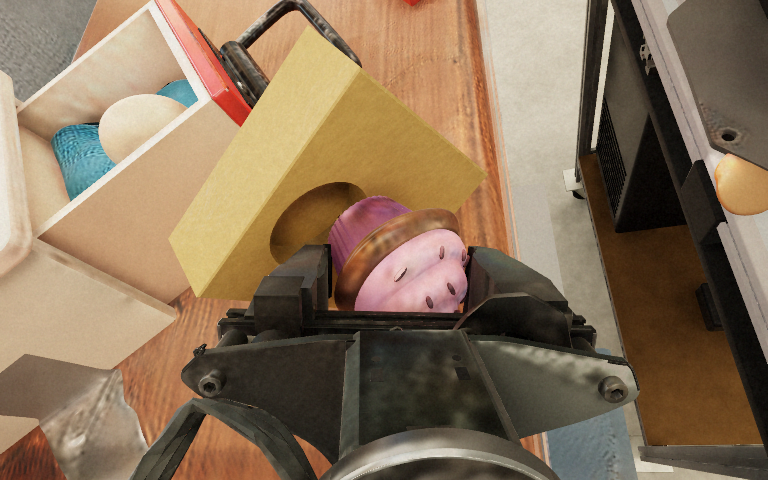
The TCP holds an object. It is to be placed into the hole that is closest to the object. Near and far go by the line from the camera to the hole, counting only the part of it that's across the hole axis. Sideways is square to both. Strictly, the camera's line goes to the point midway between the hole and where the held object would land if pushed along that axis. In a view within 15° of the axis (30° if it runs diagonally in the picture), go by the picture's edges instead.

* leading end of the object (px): [361, 225]
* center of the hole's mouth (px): [321, 228]
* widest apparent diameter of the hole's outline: 112 px
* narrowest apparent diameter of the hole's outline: 69 px
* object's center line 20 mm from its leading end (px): [390, 261]
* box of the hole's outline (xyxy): [269, 181, 367, 269]
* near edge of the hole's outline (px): [295, 199]
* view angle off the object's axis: 57°
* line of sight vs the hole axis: 52°
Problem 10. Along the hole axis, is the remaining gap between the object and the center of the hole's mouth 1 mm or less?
yes
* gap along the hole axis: 0.1 cm
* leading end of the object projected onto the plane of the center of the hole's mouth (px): [359, 223]
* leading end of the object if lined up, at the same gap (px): [322, 229]
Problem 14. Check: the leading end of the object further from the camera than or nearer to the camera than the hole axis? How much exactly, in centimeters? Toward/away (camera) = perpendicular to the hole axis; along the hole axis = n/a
1.3 cm further
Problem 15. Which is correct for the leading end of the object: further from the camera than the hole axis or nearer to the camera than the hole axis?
further
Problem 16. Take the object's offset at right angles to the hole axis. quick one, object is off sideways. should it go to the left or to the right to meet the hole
to the left
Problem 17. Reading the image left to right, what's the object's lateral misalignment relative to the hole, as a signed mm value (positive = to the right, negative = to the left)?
+12 mm
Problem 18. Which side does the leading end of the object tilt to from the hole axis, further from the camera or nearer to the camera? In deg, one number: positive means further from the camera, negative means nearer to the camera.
-2
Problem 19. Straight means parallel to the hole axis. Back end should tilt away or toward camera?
toward
